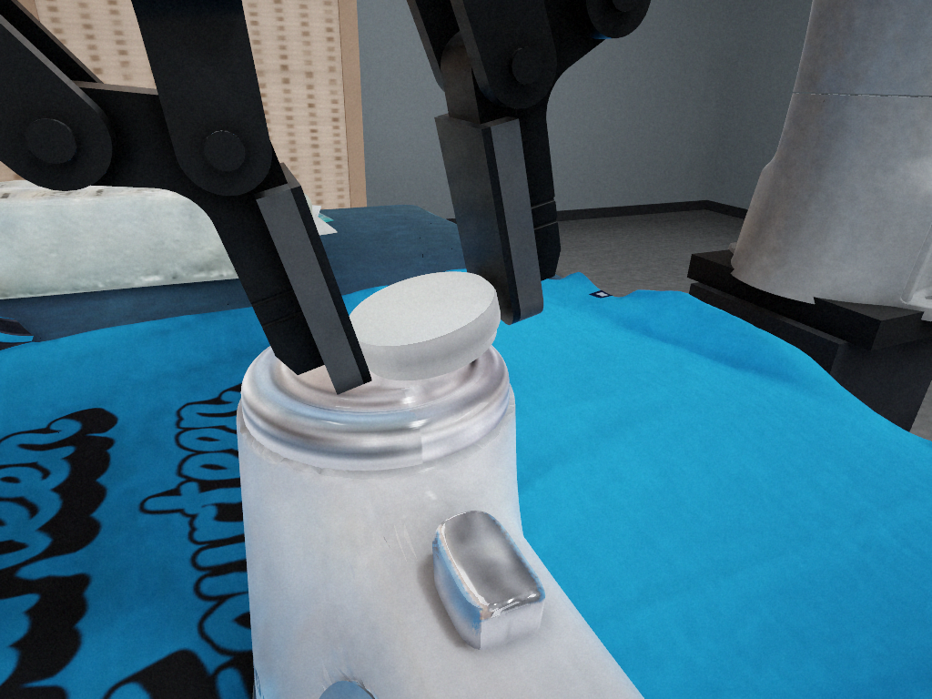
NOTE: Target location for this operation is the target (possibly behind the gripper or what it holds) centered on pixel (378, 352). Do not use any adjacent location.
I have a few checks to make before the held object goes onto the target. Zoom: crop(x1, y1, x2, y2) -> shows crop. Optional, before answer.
crop(210, 40, 790, 620)
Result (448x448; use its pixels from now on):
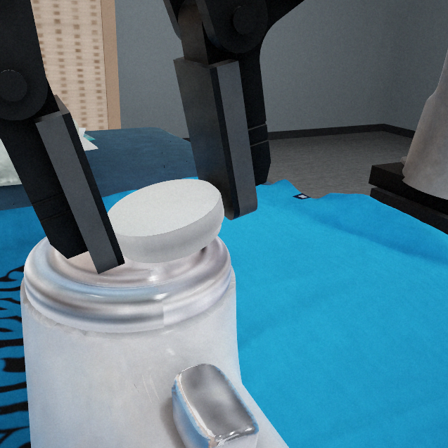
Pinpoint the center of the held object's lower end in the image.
(170, 232)
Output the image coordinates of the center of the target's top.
(130, 241)
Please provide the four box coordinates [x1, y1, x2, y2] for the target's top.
[54, 214, 203, 278]
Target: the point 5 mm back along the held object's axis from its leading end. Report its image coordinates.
(165, 216)
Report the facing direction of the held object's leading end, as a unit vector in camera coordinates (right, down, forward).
[0.21, 0.84, 0.50]
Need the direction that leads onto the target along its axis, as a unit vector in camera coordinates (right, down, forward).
[-0.02, 0.90, 0.42]
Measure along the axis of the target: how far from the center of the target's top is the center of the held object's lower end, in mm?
4.6 mm
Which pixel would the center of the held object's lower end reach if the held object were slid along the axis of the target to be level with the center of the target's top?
(170, 248)
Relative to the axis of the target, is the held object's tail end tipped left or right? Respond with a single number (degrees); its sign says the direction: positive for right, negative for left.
-14
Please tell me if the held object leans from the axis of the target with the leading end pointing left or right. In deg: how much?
14 deg right
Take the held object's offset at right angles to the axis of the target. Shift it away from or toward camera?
Away
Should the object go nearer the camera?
No
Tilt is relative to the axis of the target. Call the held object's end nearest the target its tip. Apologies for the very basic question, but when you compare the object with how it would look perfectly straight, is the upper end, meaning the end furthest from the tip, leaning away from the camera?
No
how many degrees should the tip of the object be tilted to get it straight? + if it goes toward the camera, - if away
+4°
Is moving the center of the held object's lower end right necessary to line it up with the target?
No
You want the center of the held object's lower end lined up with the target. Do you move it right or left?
Left
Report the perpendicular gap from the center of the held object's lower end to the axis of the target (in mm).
11.7
